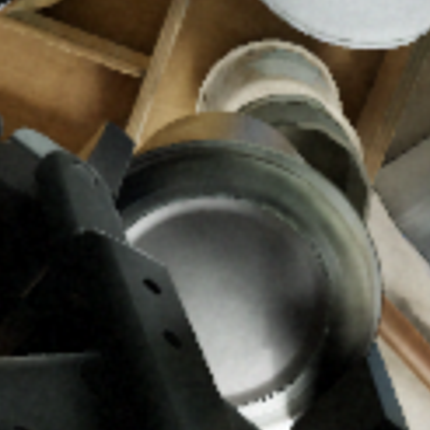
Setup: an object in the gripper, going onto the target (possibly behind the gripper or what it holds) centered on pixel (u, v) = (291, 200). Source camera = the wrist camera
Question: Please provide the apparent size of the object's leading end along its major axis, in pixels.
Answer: 190
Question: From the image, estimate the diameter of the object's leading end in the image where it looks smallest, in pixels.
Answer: 177
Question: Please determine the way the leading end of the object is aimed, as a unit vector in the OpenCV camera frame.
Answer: [0.03, -0.30, 0.95]
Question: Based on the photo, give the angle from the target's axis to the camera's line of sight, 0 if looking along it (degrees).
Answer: 15
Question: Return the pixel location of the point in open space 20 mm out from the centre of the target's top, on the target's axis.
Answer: [297, 221]
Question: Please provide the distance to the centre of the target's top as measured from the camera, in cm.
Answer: 23.0 cm
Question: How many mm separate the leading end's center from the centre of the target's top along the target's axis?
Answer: Hard to tell from this far: roughly 0 to 12 mm. A closer look would settle it.
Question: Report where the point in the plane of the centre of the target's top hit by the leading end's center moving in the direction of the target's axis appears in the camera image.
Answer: [216, 195]
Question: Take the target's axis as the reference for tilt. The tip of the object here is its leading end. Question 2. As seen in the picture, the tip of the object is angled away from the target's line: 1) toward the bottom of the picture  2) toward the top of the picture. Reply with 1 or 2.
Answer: 2
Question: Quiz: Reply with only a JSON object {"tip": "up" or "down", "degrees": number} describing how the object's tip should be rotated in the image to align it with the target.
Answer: {"tip": "down", "degrees": 5}
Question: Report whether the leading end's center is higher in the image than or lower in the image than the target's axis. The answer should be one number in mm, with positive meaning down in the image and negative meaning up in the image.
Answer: -1.1
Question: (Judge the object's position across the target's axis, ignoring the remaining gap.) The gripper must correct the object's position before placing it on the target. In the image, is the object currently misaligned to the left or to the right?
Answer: To the left
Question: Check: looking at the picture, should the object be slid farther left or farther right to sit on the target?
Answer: Farther right
